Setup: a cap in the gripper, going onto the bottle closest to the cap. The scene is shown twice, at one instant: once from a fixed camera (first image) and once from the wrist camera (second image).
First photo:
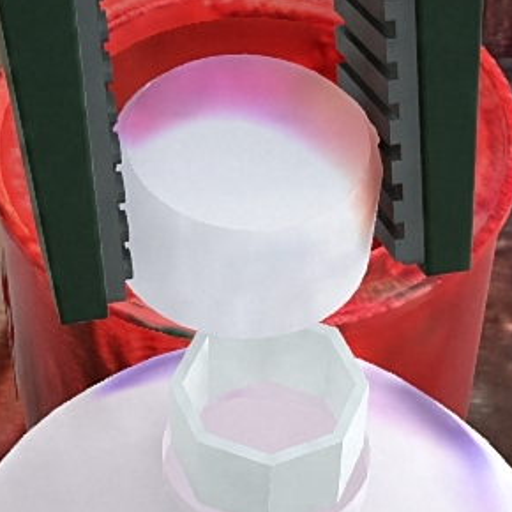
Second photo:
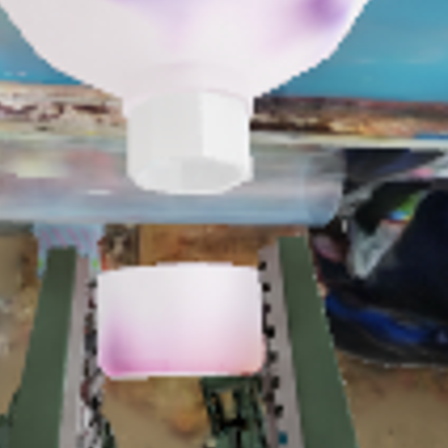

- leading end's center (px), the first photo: [240, 237]
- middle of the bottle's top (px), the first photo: [269, 383]
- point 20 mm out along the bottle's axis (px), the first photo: [273, 267]
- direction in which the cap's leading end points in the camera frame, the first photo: [-0.07, 0.61, 0.79]
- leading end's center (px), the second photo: [178, 276]
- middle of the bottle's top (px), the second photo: [190, 176]
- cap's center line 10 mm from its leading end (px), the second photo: [180, 337]
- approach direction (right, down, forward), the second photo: [-0.01, -0.93, 0.37]
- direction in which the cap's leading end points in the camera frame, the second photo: [-0.03, -0.95, 0.31]
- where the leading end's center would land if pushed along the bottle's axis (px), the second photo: [176, 167]
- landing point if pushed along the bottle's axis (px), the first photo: [239, 350]

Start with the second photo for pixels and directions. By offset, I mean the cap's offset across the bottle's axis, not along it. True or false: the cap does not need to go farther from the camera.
False

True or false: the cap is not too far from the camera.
True

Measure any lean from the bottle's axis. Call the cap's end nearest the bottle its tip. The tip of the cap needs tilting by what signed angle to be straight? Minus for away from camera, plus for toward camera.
-4°

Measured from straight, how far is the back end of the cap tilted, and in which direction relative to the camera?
4°, away from the camera

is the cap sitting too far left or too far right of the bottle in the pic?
too far left

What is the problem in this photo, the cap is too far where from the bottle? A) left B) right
A

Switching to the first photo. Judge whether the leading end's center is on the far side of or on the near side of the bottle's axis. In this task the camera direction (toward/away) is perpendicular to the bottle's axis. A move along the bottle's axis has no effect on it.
far side

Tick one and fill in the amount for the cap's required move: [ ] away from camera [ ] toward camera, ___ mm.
Toward camera, 5 mm

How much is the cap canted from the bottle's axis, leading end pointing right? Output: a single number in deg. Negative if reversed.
-2

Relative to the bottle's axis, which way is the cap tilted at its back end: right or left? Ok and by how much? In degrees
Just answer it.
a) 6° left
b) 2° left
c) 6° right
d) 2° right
d
